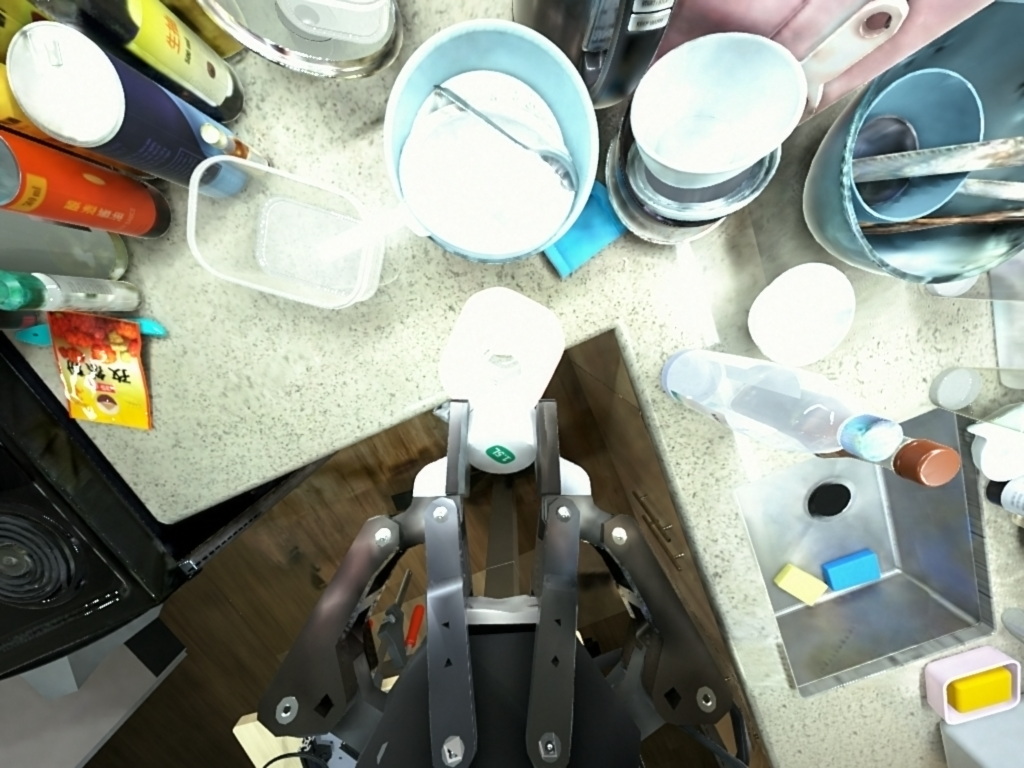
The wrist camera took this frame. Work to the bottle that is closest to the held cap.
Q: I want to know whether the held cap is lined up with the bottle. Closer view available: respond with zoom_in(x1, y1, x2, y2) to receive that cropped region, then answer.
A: zoom_in(400, 300, 590, 490)
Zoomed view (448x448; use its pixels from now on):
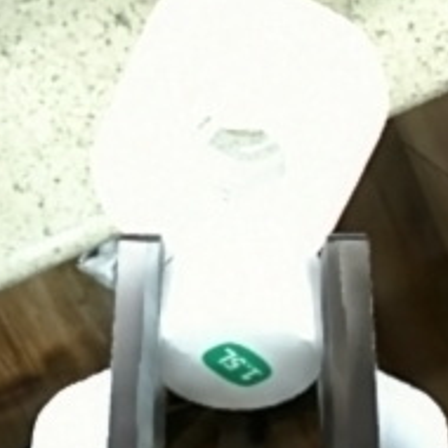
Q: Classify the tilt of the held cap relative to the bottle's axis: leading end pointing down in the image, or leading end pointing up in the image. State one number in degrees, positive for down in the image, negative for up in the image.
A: -29
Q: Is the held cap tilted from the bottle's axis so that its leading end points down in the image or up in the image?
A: Up
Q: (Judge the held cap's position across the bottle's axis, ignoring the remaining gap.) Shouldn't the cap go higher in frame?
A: Yes
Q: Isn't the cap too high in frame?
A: No
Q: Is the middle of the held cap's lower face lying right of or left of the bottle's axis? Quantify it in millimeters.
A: Left, 0.4 mm
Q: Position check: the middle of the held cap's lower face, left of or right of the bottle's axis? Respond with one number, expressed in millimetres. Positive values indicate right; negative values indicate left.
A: -0.4
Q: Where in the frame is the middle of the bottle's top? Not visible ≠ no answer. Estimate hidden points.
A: (241, 173)
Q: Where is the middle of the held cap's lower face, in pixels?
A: (239, 272)
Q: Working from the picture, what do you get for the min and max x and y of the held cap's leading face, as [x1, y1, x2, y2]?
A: [157, 214, 320, 323]
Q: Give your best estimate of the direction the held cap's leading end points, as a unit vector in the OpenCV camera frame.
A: [-0.02, -0.66, 0.75]
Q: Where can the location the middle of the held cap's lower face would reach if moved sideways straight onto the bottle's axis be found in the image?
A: (241, 196)
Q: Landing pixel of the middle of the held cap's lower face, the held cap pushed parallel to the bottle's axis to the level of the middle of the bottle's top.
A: (240, 239)
